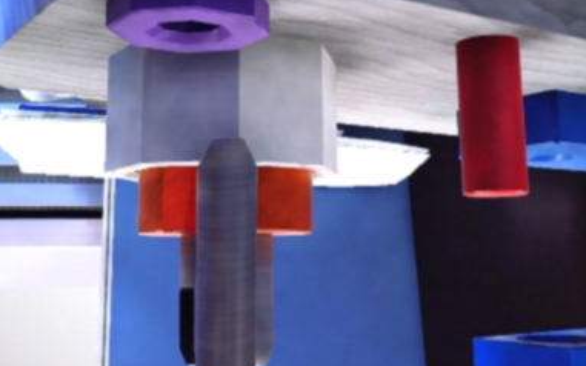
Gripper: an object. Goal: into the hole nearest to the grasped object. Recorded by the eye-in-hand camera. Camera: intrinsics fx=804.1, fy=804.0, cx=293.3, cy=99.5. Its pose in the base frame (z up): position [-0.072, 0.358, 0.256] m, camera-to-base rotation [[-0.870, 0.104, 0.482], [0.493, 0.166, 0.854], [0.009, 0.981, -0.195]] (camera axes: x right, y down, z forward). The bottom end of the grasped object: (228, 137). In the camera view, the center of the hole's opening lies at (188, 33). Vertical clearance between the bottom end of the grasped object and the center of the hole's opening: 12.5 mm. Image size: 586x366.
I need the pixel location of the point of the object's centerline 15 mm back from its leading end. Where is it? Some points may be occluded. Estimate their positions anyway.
(226, 265)
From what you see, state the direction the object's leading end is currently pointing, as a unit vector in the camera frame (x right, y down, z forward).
[0.01, -1.00, 0.03]
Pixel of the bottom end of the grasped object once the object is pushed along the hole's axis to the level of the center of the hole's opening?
(228, 34)
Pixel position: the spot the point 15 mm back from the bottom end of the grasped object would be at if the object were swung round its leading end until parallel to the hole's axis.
(227, 267)
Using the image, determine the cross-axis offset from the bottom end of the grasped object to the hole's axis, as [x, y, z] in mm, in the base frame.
[3.8, -2.9, 0.0]
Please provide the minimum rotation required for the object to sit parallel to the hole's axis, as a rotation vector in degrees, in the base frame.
[8, -6, 0]
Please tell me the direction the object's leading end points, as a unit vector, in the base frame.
[-0.10, -0.13, -0.99]
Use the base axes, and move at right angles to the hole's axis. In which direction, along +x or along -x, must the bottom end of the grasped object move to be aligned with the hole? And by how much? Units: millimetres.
3.8 mm +x
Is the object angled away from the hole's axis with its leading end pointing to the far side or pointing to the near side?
near side
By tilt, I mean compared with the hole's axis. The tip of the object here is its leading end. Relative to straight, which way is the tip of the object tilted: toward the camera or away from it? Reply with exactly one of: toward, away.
toward
